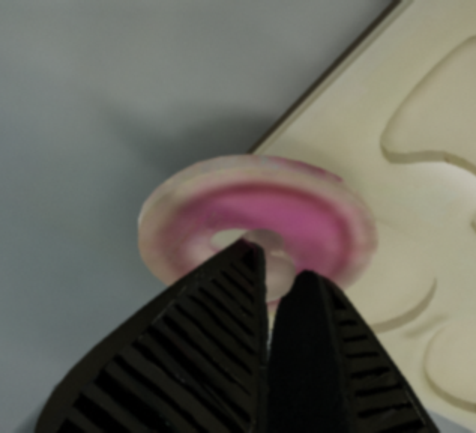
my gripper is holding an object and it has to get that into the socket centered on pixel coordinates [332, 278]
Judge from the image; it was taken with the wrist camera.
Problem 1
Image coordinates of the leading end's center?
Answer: [258, 237]
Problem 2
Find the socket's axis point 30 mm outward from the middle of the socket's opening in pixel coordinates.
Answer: [329, 406]
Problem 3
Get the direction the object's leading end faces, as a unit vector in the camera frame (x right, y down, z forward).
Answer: [-0.09, -0.74, 0.66]
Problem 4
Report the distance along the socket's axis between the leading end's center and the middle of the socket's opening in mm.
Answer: 8 mm
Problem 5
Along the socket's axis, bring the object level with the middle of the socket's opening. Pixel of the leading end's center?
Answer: [262, 205]
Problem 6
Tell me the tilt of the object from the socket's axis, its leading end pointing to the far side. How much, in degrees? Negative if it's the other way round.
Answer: -2
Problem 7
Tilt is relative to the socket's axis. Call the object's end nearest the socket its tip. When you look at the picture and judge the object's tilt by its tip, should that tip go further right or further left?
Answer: The tip should go further right.
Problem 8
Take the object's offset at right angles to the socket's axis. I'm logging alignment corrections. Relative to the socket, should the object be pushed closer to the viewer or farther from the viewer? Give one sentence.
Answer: It should be pushed farther from the viewer.
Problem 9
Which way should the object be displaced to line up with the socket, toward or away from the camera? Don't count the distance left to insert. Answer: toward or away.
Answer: away
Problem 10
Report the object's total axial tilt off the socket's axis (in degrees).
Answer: 10°
